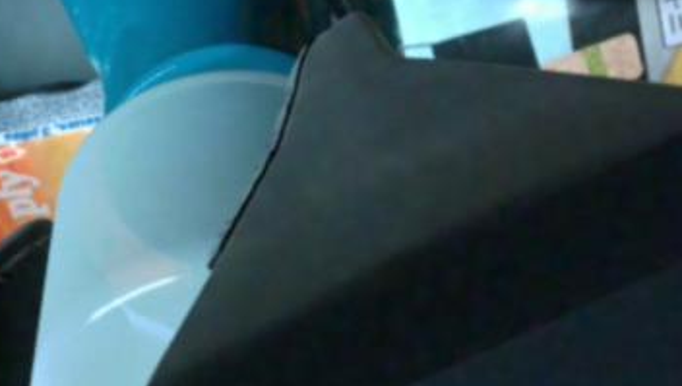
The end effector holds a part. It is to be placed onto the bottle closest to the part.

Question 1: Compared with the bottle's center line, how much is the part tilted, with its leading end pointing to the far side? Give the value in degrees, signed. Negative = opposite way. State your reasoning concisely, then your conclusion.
If it were straight, the part would be seen about 34° from end-on
It's seen about 37° from end-on
Its rear end leans 37 - 34 = 3° to the far side, so its leading end points to the near side
Answer: -3
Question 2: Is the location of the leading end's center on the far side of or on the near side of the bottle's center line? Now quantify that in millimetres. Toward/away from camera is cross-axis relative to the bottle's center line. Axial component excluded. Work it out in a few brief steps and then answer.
Leading end at (231, 217), bottle at (232, 168)
Gap along the axis ≈ 5.0 mm
Pushed straight on, it lands at (230, 189)
Its miss has a component of 20.0 px to the far side
Scale that way ≈ 8.77 px/mm
Offset = 20.0 / 8.77 = 2.3 mm
Answer: Far side, 2.3 mm
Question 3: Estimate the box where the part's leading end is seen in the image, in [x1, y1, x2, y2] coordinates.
[56, 65, 408, 350]
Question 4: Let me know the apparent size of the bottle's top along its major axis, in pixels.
266 px
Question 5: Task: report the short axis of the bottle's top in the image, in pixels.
226 px
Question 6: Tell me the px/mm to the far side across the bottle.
8.8
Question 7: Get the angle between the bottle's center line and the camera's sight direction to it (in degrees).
32°
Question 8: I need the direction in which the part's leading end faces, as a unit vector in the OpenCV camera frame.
[0.03, -0.50, 0.87]
